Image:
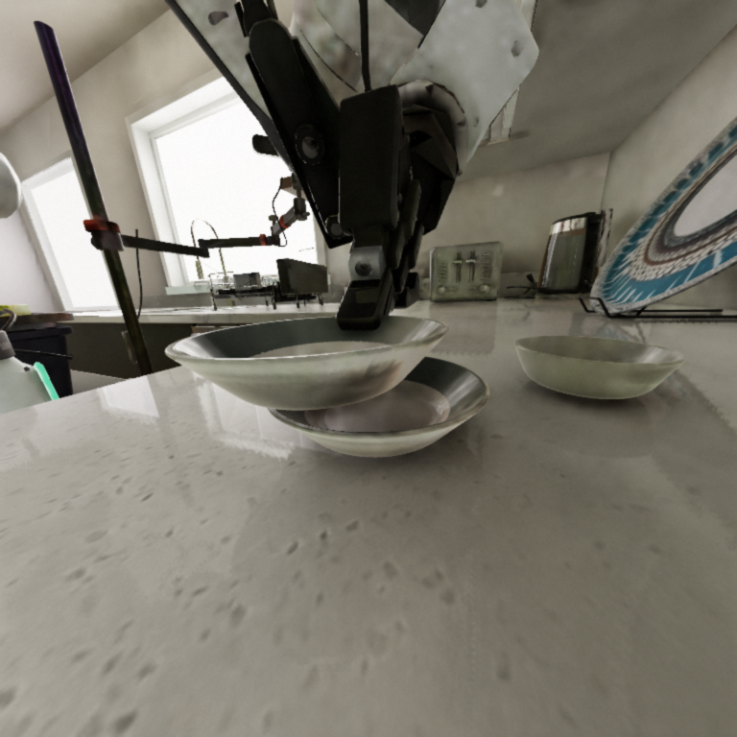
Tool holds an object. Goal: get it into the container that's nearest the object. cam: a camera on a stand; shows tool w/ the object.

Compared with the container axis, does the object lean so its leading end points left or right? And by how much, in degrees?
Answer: 0°

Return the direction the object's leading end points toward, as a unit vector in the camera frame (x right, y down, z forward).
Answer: [0.05, 0.96, 0.29]

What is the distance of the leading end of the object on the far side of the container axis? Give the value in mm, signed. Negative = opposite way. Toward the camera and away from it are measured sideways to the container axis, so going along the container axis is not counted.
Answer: -10.8

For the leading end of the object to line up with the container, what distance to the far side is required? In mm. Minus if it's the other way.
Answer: 10.8

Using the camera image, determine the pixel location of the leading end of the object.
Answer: (325, 380)

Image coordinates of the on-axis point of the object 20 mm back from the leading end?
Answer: (320, 327)

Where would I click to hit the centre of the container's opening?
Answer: (376, 379)

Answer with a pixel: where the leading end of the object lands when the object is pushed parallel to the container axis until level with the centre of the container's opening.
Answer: (326, 392)

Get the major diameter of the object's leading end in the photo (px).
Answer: 156 px

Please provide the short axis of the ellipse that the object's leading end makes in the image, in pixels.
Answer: 51 px

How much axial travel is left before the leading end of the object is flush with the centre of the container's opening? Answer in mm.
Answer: 4.9 mm
